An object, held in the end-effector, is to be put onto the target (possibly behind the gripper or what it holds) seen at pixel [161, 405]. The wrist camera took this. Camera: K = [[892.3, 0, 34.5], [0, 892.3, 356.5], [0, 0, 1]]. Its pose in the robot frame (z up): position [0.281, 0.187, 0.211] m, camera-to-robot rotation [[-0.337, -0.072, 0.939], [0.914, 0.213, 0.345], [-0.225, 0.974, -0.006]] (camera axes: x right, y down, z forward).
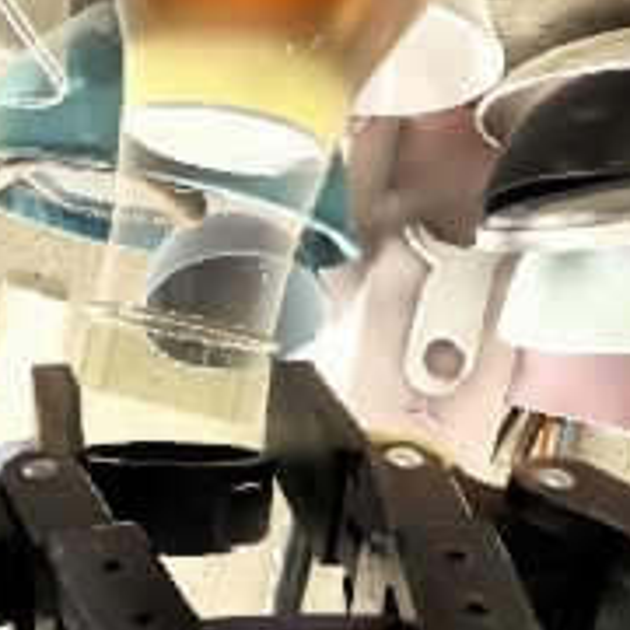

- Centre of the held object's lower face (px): [168, 451]
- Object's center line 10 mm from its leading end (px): [168, 504]
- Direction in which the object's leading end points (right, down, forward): [0.01, -1.00, -0.01]
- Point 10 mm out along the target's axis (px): [149, 456]
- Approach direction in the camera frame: [0.23, -0.97, 0.01]
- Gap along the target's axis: 8 mm
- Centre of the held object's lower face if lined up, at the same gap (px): [151, 446]
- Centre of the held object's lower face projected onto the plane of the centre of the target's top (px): [178, 410]
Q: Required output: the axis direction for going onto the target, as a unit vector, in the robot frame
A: [0.00, 0.00, -1.00]
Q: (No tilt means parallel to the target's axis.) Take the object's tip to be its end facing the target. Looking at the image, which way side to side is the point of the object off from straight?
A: Left
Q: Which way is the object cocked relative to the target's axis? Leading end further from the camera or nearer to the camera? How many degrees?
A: 3° nearer
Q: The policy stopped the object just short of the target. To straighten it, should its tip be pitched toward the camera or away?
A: Its tip should be pitched away from the camera.
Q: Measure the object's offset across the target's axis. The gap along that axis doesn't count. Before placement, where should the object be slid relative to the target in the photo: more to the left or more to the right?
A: It should be slid more to the left.
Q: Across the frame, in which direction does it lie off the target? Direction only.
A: right
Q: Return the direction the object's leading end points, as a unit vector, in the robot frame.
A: [0.06, -0.21, -0.98]
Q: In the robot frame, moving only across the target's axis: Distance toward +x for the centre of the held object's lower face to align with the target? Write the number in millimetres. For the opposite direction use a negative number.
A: 3
